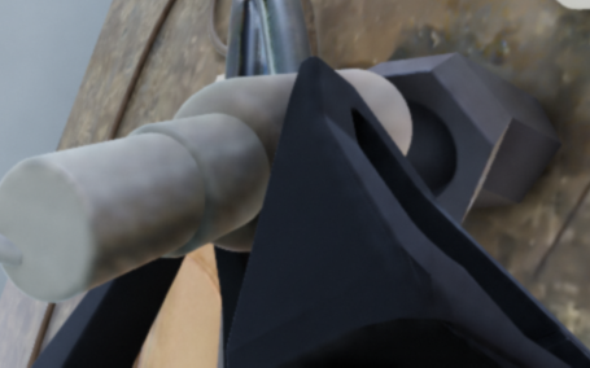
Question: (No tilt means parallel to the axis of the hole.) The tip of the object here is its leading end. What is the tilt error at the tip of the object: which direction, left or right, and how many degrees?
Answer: Left, 2°
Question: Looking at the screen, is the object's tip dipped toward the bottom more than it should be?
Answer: Yes
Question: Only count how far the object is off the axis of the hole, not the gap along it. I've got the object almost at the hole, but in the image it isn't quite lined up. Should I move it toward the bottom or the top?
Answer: bottom
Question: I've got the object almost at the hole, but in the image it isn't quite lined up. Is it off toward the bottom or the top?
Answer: top
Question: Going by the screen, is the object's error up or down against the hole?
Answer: The error is up on the screen.
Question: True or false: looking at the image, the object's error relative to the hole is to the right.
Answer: False
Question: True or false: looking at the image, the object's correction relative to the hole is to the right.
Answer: True
